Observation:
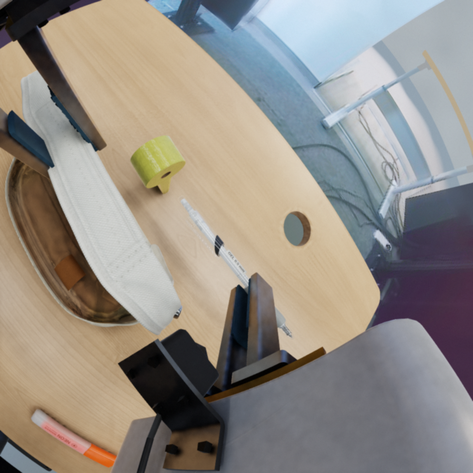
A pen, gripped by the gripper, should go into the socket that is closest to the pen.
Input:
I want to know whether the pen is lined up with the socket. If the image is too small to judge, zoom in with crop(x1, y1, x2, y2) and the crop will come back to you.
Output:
crop(120, 150, 220, 250)
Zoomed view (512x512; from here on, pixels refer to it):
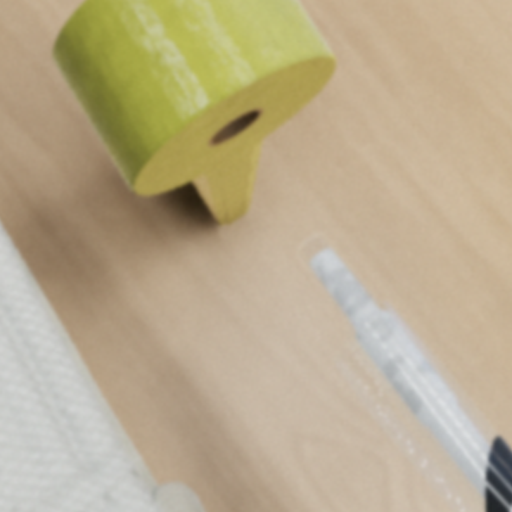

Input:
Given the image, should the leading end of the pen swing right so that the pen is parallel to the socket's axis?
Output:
yes

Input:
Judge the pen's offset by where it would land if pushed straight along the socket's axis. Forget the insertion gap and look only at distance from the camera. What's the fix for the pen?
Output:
Move it toward the camera.

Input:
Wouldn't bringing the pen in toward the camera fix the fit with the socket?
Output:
Yes

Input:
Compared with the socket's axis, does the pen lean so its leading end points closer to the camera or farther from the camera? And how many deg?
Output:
farther, 12°

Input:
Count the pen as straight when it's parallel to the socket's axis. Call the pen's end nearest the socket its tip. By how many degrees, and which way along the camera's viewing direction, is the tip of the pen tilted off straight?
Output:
12° away from the camera
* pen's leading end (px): (308, 241)
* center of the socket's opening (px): (235, 127)
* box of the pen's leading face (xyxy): [294, 229, 323, 253]
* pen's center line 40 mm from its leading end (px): (463, 441)
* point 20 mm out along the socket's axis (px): (302, 232)
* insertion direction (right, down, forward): [-0.54, -0.83, -0.15]
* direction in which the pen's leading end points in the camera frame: [-0.62, -0.78, 0.05]
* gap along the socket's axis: 21.5 mm
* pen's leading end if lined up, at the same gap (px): (307, 240)
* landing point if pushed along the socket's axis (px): (237, 130)
